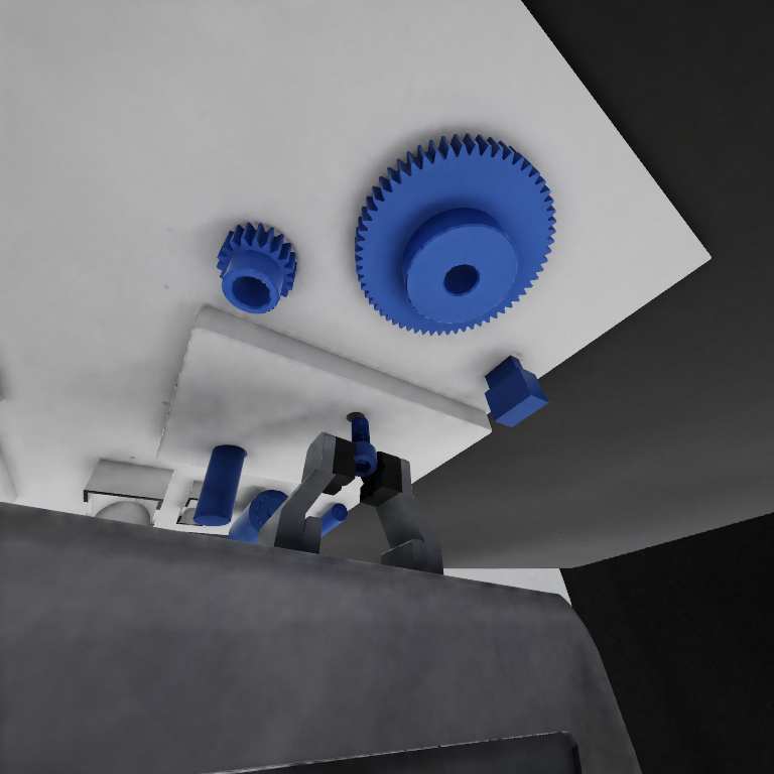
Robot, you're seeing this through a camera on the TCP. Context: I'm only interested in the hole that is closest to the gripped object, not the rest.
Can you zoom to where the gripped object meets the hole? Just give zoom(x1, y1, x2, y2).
zoom(320, 390, 430, 500)
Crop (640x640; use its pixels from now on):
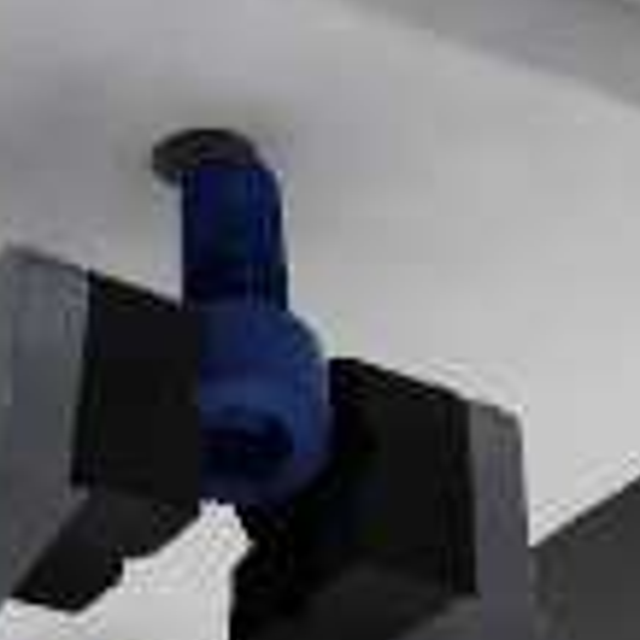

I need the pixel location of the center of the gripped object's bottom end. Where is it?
[229, 191]

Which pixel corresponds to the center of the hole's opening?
[204, 160]

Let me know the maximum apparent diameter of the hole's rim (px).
108 px

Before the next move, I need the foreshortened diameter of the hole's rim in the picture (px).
61 px

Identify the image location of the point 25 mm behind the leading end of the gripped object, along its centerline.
[238, 408]

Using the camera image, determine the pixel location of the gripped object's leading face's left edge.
[178, 193]

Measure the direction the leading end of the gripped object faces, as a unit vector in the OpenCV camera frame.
[-0.09, -0.53, 0.84]

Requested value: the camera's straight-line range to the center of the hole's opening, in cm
16.2 cm

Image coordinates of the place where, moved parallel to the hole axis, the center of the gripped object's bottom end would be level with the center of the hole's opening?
[228, 158]

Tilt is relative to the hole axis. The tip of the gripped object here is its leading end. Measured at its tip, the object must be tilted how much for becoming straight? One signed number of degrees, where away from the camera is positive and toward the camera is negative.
-18°
